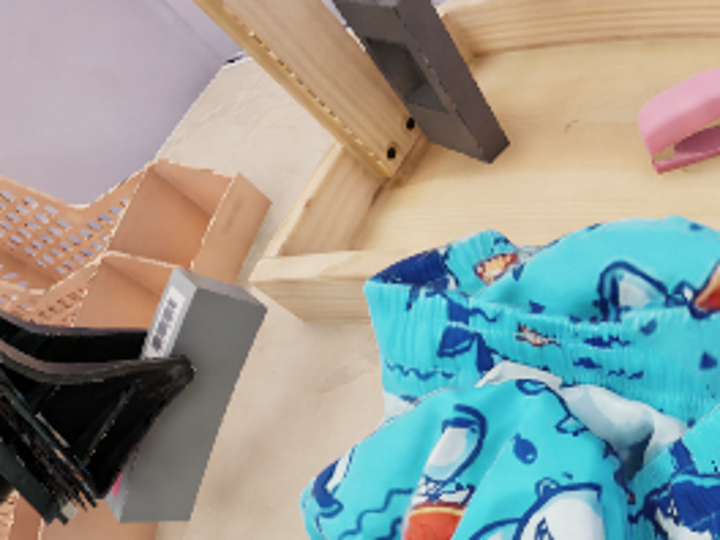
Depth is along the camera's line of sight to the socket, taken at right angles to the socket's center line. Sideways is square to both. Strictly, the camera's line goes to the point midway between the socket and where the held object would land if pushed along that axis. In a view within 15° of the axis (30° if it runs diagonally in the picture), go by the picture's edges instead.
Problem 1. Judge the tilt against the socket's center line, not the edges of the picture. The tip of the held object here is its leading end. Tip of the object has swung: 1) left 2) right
1
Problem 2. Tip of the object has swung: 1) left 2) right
1
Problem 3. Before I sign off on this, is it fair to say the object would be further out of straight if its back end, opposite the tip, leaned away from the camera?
Yes
